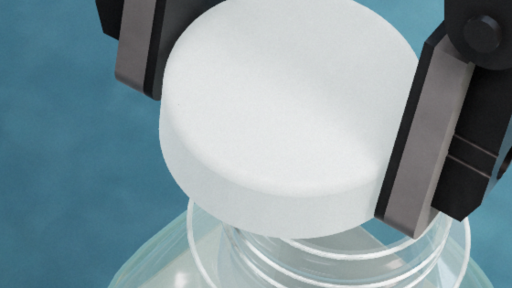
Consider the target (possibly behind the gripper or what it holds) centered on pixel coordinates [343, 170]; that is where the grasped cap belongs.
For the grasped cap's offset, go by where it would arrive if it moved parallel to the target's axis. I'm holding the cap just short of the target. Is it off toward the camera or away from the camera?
It's off away from the camera.
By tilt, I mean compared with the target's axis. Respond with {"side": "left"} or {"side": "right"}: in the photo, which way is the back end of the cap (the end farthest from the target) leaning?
{"side": "left"}
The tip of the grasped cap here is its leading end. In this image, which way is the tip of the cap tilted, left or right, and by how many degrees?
Right, 1.9 degrees
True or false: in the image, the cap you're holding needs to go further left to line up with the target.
False
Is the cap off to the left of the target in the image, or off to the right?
It's off to the left.
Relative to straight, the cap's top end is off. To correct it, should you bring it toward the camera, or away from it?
away
